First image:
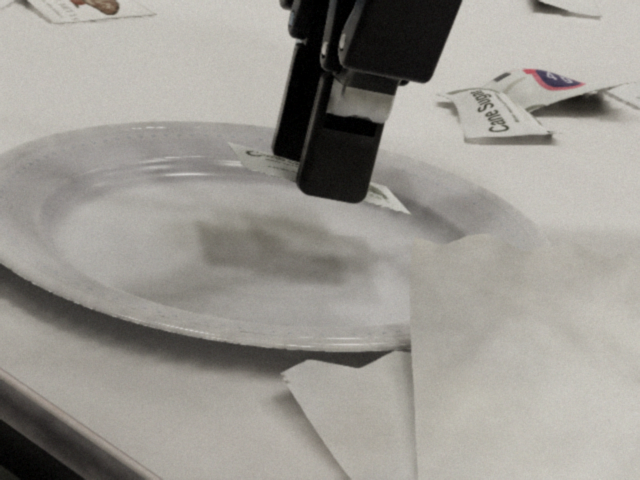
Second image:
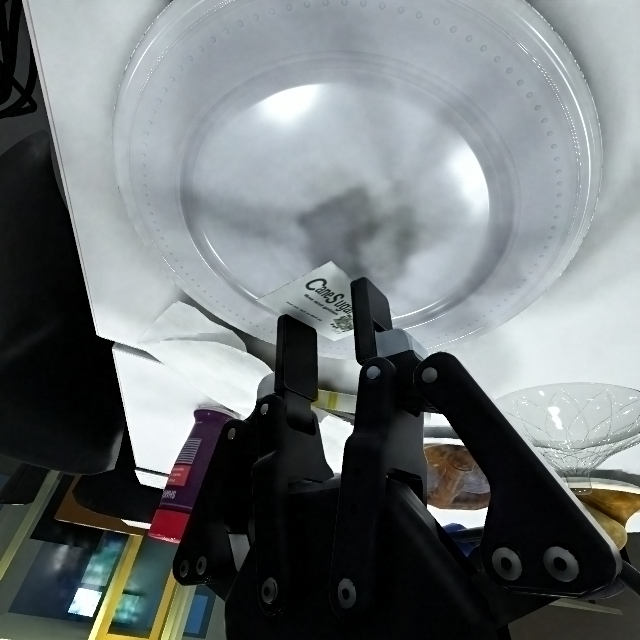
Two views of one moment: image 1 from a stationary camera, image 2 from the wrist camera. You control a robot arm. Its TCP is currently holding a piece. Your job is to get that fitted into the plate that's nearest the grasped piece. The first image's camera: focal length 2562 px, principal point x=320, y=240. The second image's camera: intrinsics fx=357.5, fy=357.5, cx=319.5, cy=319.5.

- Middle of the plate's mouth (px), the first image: x=262, y=221
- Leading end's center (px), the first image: x=317, y=179
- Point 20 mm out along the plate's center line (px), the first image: x=270, y=162
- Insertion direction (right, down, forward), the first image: [-0.13, 0.92, 0.36]
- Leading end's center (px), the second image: x=331, y=307
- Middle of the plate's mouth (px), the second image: x=336, y=251
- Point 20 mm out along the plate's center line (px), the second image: x=330, y=285
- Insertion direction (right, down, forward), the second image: [0.15, -0.80, 0.58]
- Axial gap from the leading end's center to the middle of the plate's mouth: 18.7 mm
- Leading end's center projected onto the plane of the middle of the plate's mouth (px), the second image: x=336, y=277
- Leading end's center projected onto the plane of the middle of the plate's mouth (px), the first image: x=309, y=234
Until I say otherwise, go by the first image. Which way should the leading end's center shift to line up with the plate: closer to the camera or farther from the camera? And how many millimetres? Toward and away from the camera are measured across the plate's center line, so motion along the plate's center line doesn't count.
6.1 mm farther
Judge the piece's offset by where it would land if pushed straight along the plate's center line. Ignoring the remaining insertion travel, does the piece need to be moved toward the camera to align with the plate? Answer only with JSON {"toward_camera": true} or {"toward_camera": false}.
{"toward_camera": false}
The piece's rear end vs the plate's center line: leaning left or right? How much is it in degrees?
10.7 degrees right
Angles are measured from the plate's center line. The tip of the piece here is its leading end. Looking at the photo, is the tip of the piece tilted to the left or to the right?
To the left.
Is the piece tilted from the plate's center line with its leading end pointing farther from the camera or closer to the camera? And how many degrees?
10.1 degrees closer
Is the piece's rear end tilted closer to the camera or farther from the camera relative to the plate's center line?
Farther
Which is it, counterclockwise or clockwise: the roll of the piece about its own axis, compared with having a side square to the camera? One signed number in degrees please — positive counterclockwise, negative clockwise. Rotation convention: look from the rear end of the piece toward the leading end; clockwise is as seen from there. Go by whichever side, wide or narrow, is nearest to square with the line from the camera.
16.0
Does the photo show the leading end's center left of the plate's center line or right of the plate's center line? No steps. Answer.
Right
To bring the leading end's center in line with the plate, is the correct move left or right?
Left
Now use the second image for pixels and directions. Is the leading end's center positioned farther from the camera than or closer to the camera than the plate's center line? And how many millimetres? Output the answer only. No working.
16.3 mm farther
